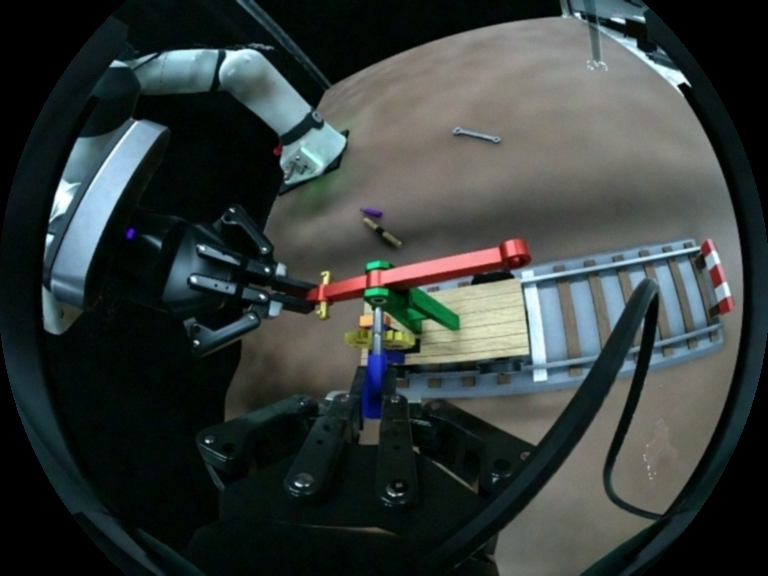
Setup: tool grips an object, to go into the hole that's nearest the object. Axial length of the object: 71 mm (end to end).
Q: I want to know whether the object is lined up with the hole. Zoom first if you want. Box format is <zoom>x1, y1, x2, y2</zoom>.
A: <zoom>320, 270, 420, 370</zoom>
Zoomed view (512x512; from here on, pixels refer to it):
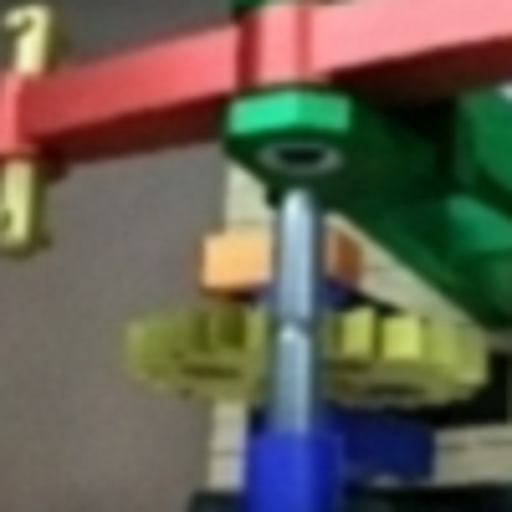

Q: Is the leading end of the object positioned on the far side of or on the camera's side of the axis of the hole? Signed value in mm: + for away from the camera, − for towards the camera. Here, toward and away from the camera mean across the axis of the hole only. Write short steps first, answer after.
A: Leading end at (300, 195), hole at (300, 157)
Gap along the axis ≈ 8.3 mm
Pushed straight in, it lands at (303, 135)
Its miss has a component of 21.8 px towards the camera
Scale that way ≈ 2.56 px/mm
Offset = 21.8 / 2.56 = 8.5 mm
Final answer: -8.5

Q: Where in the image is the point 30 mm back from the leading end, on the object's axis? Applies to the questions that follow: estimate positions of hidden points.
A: (294, 426)

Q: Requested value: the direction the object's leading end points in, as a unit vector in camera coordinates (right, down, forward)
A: [0.02, -0.94, 0.35]

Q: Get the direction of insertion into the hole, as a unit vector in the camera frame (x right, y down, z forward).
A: [0.03, -0.92, 0.38]

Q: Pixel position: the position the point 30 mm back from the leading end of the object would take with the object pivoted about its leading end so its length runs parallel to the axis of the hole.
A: (291, 425)
